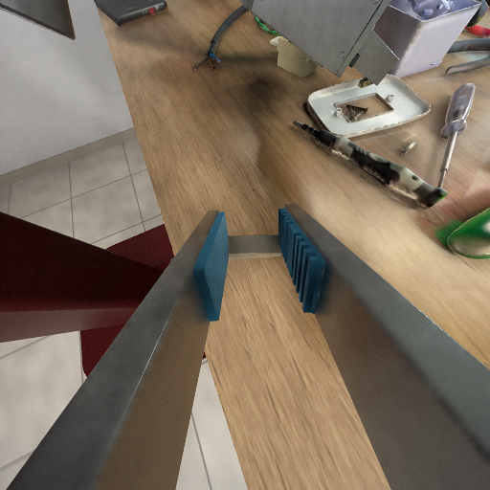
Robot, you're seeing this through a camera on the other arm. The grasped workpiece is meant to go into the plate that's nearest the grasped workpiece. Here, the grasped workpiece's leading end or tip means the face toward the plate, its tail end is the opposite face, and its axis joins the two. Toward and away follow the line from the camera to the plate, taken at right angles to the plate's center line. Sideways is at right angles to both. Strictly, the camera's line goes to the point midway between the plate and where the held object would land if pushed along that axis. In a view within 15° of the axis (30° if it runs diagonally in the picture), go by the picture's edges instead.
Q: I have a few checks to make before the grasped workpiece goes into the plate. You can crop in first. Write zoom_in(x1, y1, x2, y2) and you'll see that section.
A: zoom_in(270, 0, 490, 220)
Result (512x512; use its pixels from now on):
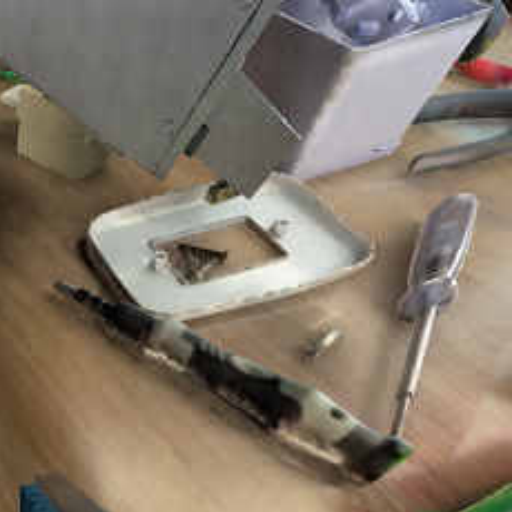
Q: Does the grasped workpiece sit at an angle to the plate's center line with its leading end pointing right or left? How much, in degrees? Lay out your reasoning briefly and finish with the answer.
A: Leading end at (227, 195)
10 mm back along its center line: (237, 170)
If it were straight, that would be at (241, 169)
The difference has a component of 2.8 px left
At about 2.11 px/mm, that's 2.8 / 2.11 = 1.3 mm
Its tail end leans asin(1.3 / 10) = 7° that way, so its leading end points right
Final answer: 7° right
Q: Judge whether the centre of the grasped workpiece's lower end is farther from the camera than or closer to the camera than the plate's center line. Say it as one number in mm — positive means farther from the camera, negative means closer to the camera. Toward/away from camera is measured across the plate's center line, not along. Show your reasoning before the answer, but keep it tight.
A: Leading end at (227, 195), plate at (223, 238)
Gap along the axis ≈ 9.1 mm
Pushed straight in, it lands at (216, 217)
Its miss has a component of 19.8 px farther from the camera
Scale that way ≈ 1.18 px/mm
Offset = 19.8 / 1.18 = 16.8 mm
Final answer: +16.8
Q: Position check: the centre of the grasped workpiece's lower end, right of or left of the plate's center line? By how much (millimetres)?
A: 8.3 mm left
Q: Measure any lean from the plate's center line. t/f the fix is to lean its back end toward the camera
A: false
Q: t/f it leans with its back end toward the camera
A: true
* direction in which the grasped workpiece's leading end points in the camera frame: [0.22, 0.33, 0.92]
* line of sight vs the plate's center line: 64°
